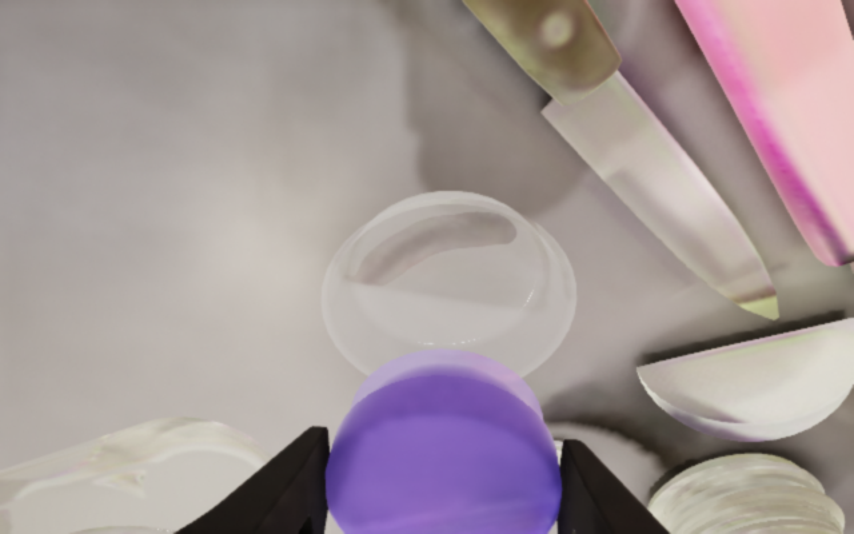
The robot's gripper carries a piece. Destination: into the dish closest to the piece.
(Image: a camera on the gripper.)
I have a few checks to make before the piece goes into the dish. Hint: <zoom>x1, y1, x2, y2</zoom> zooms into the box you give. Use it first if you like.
<zoom>270, 34, 770, 534</zoom>
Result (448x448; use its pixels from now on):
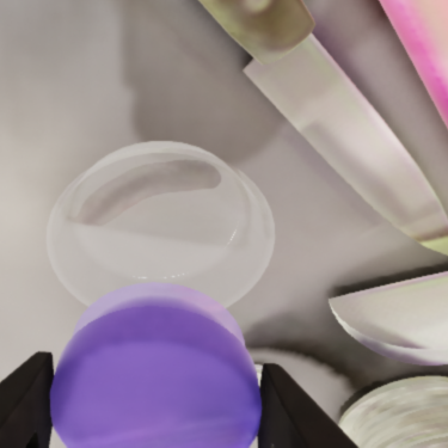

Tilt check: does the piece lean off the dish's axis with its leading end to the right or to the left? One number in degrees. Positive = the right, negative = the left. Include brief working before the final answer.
Leading end at (157, 352)
10 mm back along its center line: (155, 386)
If it were straight, that would be at (159, 391)
The difference has a component of 3.1 px to the left
At about 4.96 px/mm, that's 3.1 / 4.96 = 0.6 mm
Its tail end leans asin(0.6 / 10) = 3° that way, so its leading end points to the right
=> 3

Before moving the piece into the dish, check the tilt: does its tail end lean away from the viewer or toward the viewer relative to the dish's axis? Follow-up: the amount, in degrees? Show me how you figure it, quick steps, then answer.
If it were straight, the piece would be seen about 50° from end-on
It's seen about 42° from end-on
Its tail end leans 50 - 42 = 8° toward the viewer, so its leading end points away from the viewer
=> toward, 8°
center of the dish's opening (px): (160, 245)
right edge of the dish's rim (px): (268, 240)
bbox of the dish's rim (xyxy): [53, 154, 267, 319]
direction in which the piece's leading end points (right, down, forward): [0.06, -0.47, 0.88]
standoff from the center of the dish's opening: 35.5 mm
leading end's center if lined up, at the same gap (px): (165, 350)
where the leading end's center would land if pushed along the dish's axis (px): (153, 247)
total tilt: 9°
